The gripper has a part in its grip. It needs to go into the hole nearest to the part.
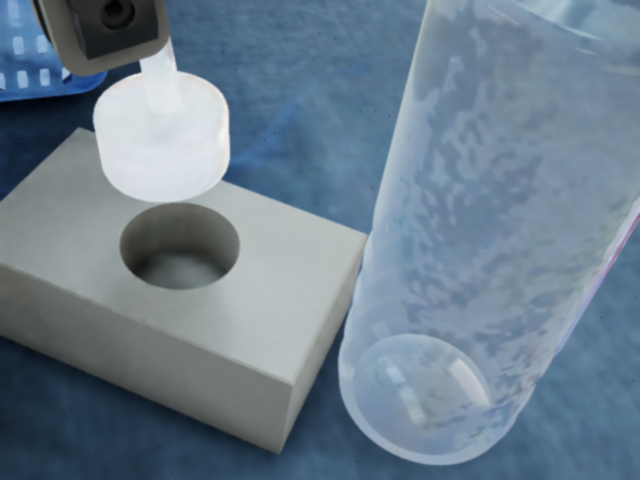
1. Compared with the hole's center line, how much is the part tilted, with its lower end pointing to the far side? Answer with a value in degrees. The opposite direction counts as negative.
0
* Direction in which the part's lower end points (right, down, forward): [-0.05, 0.68, 0.73]
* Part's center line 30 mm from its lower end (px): [154, 58]
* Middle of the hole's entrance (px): [180, 244]
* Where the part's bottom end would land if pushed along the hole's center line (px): [168, 240]
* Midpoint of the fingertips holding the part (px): [98, 10]
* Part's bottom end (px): [167, 162]
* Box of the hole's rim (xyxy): [119, 202, 239, 289]

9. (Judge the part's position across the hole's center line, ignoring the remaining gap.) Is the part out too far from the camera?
Yes
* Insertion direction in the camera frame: [-0.13, 0.68, 0.72]
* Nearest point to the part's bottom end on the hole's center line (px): [181, 165]
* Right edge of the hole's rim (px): [240, 243]
